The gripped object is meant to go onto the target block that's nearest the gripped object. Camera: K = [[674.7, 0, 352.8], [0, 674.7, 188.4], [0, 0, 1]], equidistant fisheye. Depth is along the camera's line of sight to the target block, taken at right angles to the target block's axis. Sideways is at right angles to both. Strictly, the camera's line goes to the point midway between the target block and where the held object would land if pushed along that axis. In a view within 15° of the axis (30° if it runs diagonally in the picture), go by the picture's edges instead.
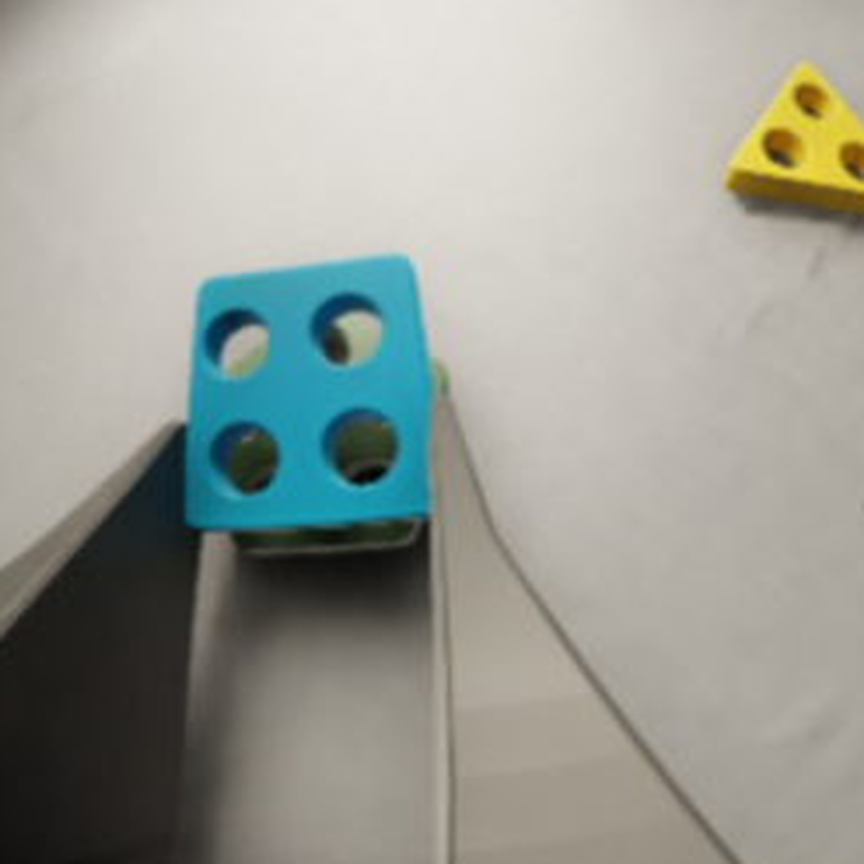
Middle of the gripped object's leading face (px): (314, 400)
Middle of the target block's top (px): (317, 428)
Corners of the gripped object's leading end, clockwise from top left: (201, 297), (422, 264), (452, 515), (203, 532)
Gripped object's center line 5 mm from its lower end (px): (306, 394)
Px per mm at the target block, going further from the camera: 5.0
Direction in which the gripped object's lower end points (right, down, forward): [0.21, 0.48, 0.85]
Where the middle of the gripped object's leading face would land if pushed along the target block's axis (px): (326, 419)
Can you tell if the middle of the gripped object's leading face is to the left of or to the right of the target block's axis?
Right
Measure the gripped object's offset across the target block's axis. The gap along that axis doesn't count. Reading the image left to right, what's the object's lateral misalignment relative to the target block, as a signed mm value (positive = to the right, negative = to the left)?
+2 mm
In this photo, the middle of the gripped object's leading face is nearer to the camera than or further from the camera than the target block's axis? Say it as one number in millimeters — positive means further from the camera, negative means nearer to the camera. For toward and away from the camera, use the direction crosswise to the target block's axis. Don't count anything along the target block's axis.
1
